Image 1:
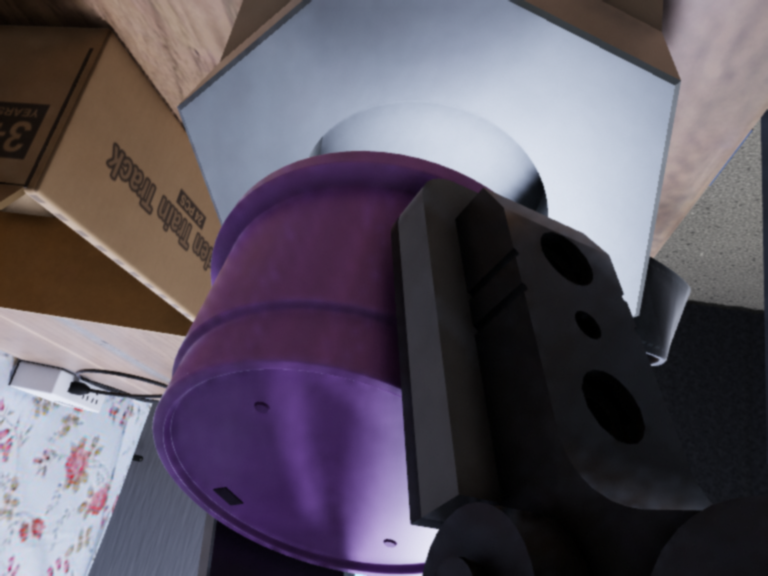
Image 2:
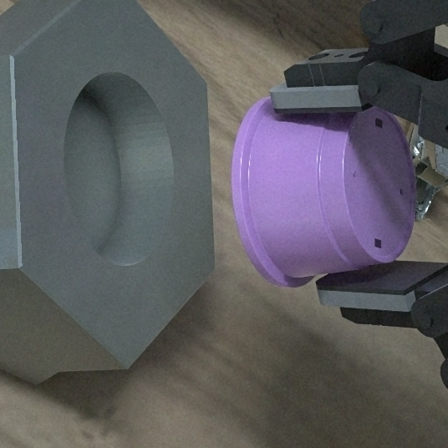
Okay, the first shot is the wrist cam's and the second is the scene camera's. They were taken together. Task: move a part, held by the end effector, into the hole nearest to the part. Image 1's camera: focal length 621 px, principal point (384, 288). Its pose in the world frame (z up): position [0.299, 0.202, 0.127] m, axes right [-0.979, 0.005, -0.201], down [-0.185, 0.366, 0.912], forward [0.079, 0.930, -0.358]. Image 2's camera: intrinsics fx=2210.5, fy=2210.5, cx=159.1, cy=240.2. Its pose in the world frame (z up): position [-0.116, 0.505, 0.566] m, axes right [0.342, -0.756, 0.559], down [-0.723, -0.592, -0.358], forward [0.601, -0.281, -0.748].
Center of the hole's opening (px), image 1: (419, 217)
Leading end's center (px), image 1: (384, 306)
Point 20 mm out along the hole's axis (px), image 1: (406, 270)
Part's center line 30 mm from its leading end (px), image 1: (338, 460)
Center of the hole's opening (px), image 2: (120, 168)
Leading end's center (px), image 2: (279, 192)
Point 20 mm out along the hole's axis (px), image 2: (174, 163)
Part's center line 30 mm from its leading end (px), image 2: (368, 183)
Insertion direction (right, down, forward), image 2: [-0.83, 0.06, 0.55]
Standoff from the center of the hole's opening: 49 mm
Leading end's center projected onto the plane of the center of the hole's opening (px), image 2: (145, 203)
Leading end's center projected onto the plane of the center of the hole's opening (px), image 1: (424, 158)
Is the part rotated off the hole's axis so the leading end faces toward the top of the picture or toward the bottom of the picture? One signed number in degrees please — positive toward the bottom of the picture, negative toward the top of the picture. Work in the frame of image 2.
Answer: 0
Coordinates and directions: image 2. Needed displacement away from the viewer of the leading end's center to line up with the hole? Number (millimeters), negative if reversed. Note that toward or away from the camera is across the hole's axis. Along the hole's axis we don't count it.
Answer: -12
